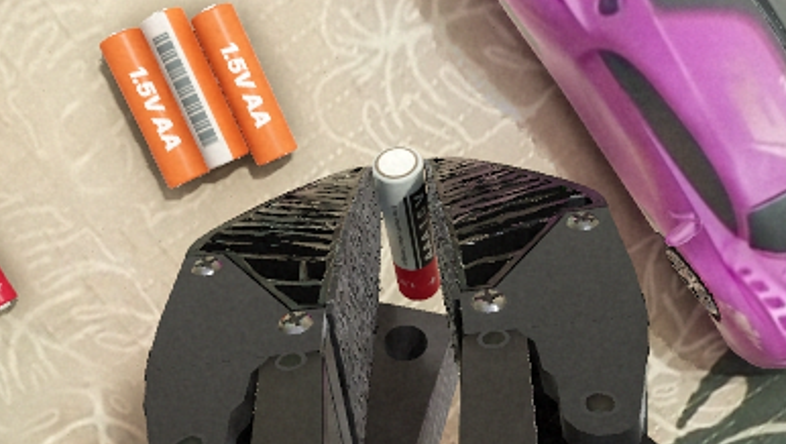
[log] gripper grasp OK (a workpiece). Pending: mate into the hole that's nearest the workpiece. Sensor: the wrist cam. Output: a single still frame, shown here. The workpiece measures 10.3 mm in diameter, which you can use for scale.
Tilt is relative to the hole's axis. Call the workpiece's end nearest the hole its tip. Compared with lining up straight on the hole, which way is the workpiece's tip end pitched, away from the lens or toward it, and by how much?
Away from the lens, 5°
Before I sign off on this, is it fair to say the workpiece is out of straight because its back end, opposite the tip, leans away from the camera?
No
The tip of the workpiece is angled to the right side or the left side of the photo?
It is angled to the right side.
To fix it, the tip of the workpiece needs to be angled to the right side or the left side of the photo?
It needs to be angled to the left side.
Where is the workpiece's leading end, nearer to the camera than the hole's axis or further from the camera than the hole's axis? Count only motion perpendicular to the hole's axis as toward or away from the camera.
nearer
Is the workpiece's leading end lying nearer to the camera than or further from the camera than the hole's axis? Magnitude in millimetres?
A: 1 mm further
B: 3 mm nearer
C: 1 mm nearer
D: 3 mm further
B
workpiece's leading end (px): x=420, y=287
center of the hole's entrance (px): x=405, y=342
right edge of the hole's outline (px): x=427, y=340
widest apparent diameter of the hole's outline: 44 px
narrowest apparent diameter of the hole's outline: 36 px
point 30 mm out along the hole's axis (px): x=398, y=267
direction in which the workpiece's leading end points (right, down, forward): [0.13, 0.63, 0.76]
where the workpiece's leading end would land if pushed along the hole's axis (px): x=424, y=350
